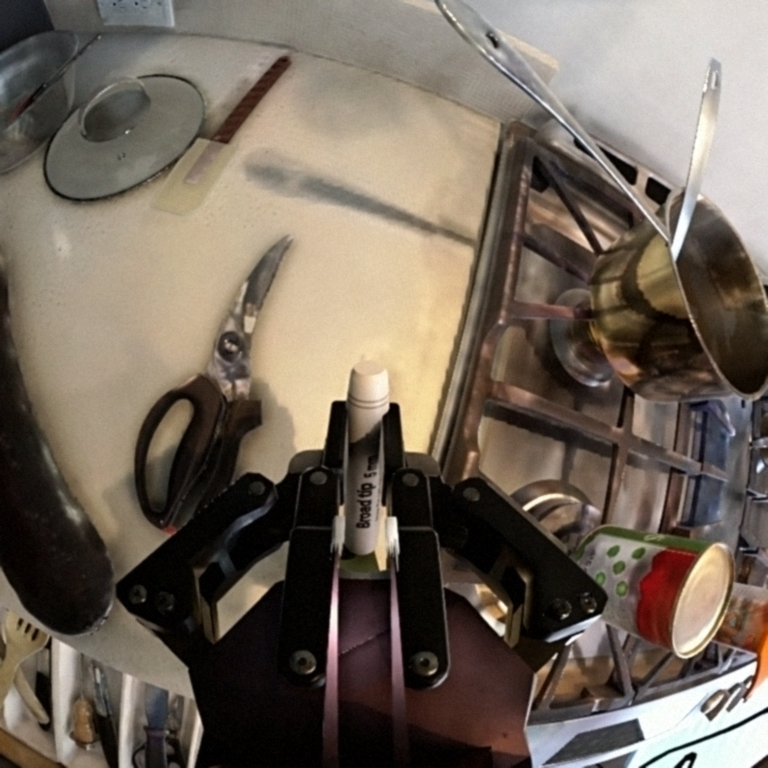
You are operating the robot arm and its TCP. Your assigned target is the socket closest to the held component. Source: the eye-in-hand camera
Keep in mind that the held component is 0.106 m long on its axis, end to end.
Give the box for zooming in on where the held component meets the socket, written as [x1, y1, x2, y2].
[250, 440, 430, 620]
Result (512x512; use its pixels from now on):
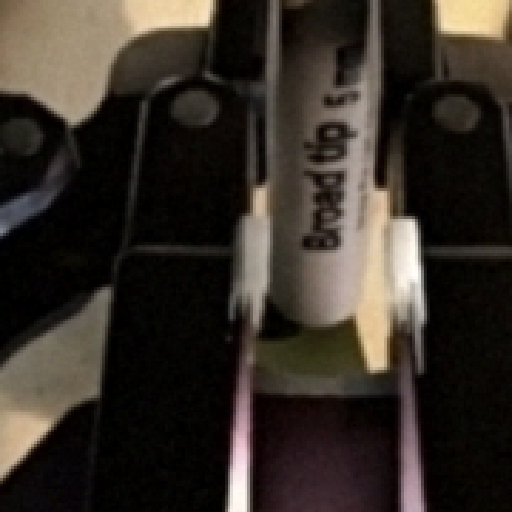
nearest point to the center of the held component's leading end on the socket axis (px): (265, 280)
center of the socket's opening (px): (255, 308)
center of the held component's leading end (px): (316, 287)

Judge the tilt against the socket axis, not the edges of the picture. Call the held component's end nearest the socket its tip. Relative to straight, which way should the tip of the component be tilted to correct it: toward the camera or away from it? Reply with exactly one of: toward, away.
toward

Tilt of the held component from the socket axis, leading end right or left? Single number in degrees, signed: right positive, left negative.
11.5

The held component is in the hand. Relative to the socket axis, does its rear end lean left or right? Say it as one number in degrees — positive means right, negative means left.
-11.5
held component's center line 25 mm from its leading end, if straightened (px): (359, 179)
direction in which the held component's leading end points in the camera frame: [-0.06, 0.84, 0.53]
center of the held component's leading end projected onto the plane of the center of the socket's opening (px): (305, 315)

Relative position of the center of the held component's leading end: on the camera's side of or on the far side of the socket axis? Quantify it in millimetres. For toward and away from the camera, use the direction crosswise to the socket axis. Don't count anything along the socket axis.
4.0 mm to the far side

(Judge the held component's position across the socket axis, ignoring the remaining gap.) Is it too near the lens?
No
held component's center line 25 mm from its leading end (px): (319, 206)
